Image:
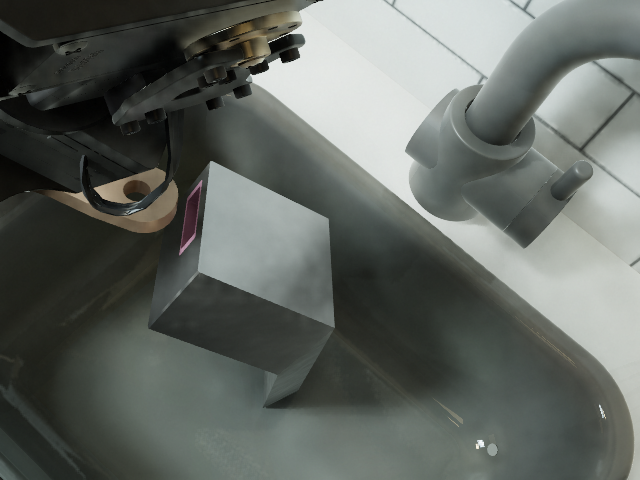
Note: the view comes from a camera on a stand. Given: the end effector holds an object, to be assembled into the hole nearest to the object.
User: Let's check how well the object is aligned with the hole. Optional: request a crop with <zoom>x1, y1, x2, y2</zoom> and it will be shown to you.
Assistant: <zoom>60, 140, 220, 300</zoom>
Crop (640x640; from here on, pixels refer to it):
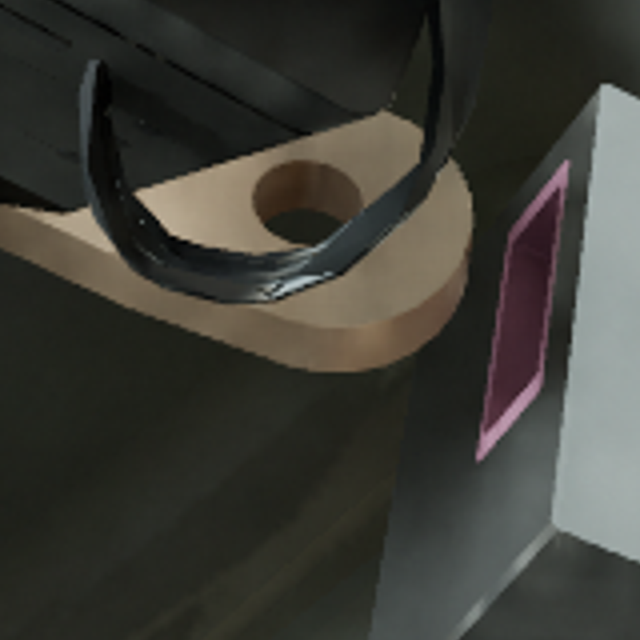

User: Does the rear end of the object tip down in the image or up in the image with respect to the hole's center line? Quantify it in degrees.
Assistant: Down, 7°

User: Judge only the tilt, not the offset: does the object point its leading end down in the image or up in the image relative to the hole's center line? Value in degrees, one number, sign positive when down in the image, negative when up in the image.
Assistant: -7

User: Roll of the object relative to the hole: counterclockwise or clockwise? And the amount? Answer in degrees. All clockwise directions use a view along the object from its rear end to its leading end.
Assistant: Clockwise, 16°

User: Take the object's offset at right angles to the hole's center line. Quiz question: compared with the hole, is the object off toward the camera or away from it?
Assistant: Toward it

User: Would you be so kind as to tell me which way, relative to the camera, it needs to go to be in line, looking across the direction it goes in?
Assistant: Away from the camera

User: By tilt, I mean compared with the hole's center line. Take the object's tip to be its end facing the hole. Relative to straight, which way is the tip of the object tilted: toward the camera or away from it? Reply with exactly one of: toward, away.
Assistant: toward

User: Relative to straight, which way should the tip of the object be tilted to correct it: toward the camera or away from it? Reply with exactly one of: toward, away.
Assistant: away
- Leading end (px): (463, 276)
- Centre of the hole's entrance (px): (524, 306)
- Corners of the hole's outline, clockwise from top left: (562, 180), (537, 374), (484, 437), (511, 244)
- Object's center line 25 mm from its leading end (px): (173, 185)
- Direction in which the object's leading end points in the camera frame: [0.95, 0.30, 0.09]
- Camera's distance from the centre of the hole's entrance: 24.8 cm
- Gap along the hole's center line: 7.1 mm
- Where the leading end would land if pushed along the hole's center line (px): (538, 310)
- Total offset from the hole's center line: 4.4 mm
